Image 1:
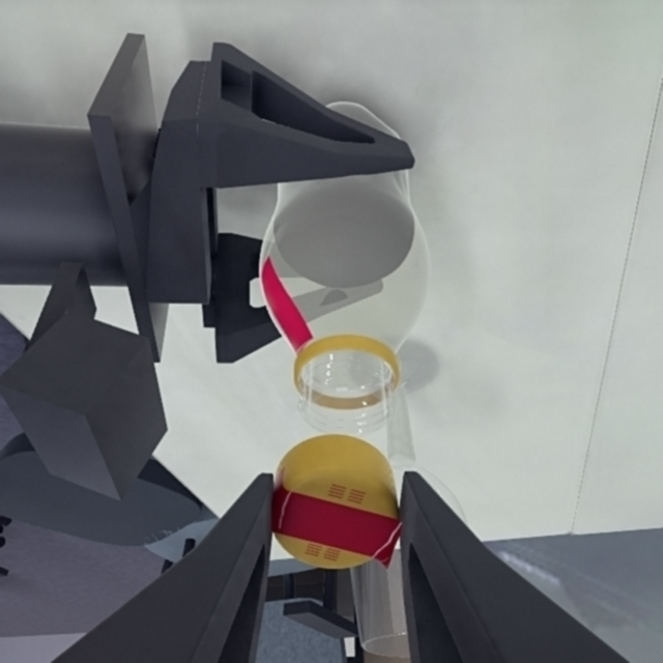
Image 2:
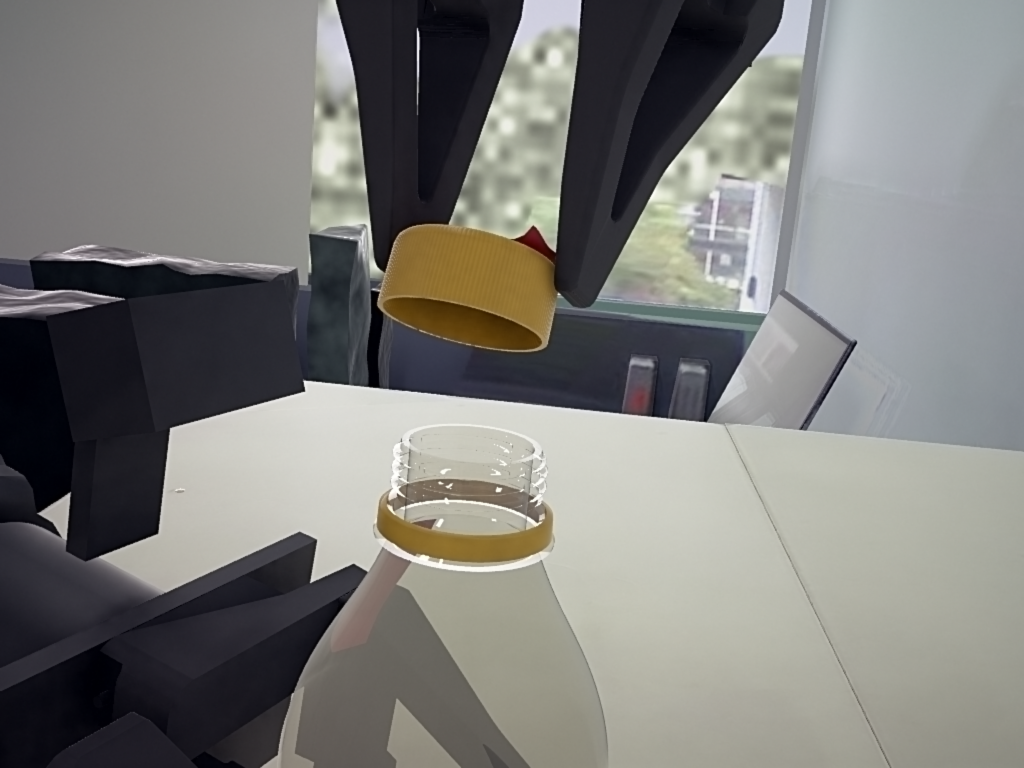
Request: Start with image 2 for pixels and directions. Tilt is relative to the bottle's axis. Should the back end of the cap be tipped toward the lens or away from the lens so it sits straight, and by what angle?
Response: Toward the lens, 23°

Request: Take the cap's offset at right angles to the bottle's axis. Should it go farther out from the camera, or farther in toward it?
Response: Farther in toward the camera, 0.9 mm.

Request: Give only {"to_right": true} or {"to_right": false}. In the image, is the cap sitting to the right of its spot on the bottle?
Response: {"to_right": false}

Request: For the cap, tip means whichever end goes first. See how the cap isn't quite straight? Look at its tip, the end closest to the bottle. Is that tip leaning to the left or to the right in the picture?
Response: Left

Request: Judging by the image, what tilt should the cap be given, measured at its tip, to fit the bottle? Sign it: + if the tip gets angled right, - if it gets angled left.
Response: 9°
